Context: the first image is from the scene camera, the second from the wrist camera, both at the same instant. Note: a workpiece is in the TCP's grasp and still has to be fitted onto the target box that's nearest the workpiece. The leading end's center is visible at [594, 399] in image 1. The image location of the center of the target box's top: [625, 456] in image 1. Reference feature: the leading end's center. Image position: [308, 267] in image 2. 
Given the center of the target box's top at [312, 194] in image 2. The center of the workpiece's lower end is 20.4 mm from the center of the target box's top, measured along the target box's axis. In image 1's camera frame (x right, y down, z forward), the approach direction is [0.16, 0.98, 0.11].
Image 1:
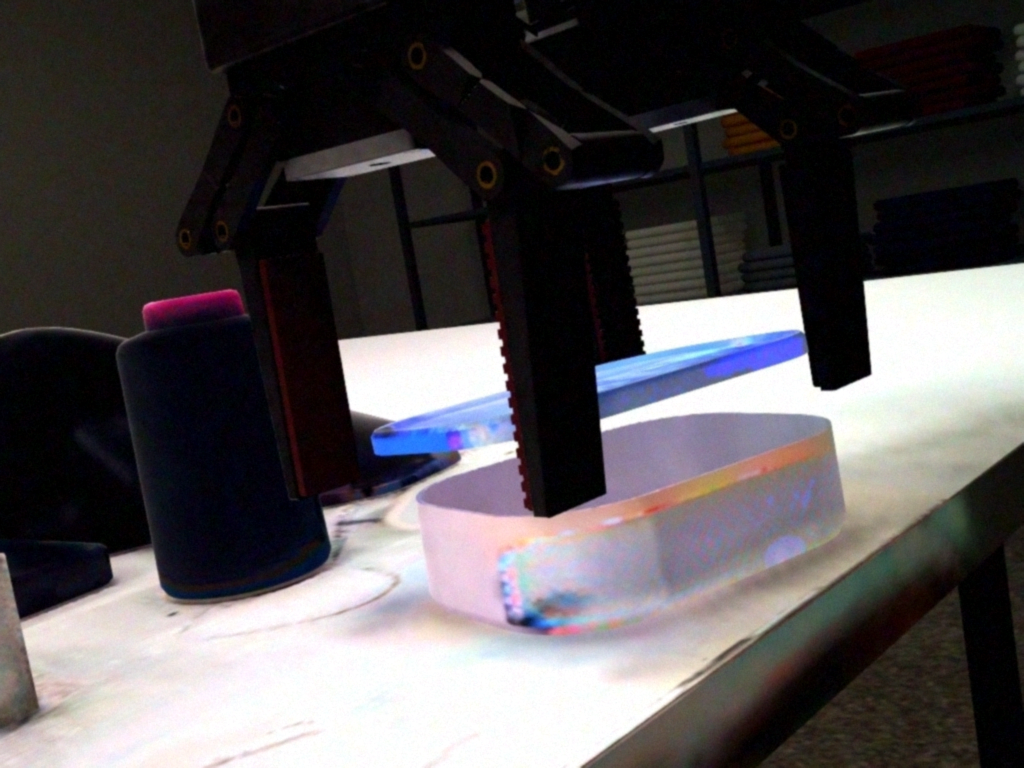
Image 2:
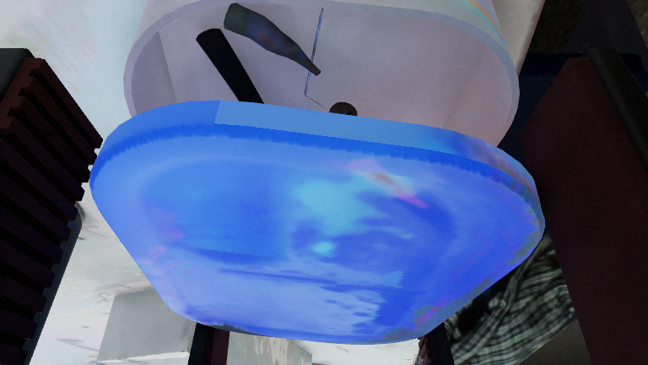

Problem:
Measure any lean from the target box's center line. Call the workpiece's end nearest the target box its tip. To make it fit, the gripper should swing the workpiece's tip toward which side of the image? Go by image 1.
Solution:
Left
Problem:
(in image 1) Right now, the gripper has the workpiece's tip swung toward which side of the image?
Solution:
Right
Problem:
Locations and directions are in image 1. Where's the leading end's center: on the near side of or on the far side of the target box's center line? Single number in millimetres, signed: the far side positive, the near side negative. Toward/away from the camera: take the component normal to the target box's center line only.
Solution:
-5.0
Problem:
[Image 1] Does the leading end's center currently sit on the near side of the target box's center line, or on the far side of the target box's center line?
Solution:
near side
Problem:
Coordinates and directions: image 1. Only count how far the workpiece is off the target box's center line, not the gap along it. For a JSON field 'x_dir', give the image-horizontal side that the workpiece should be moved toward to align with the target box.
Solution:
right
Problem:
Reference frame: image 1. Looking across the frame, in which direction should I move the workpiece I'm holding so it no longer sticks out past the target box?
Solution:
To the right.
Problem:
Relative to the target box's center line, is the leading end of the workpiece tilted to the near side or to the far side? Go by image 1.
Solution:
near side
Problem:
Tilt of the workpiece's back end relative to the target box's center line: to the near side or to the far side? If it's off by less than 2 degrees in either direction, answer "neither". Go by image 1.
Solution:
far side
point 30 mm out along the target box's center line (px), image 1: [611, 364]
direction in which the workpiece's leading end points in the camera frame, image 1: [0.22, 0.97, 0.06]
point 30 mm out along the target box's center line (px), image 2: [311, 288]
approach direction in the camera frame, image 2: [-0.01, -0.83, 0.56]
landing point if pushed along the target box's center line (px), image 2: [309, 208]
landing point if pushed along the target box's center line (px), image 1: [604, 463]
